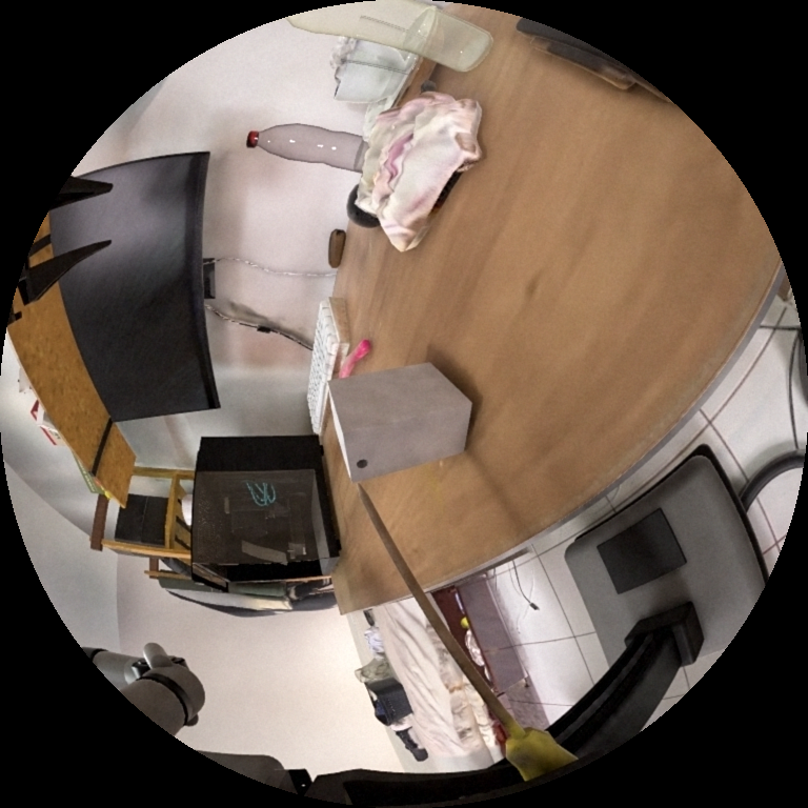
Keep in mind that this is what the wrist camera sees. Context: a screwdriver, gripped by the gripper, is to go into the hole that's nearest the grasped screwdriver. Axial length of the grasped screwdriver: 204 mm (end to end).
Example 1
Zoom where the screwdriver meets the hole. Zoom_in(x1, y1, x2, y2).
zoom_in(300, 440, 410, 550)
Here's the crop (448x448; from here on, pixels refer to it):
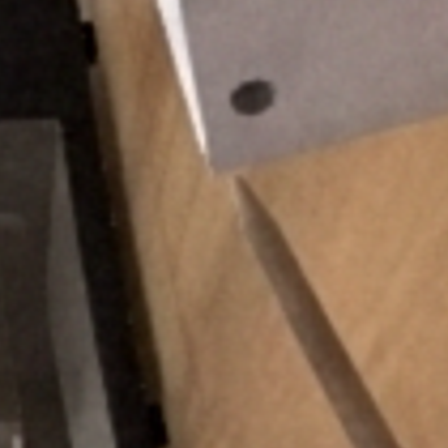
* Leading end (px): (236, 179)
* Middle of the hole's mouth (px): (253, 97)
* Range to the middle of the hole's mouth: 12.4 cm
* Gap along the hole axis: 0.0022 m
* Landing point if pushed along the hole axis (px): (231, 165)
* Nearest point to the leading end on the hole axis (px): (258, 111)
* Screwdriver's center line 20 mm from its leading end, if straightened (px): (284, 319)
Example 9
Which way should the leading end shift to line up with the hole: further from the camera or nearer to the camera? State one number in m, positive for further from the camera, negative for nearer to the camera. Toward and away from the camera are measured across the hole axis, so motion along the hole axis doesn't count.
-0.0096
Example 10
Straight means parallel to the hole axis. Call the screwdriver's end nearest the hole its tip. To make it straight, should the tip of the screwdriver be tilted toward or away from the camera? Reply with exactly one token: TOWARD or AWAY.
AWAY
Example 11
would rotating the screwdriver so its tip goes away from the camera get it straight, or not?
yes
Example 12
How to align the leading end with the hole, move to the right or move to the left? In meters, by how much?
0.0049 m right
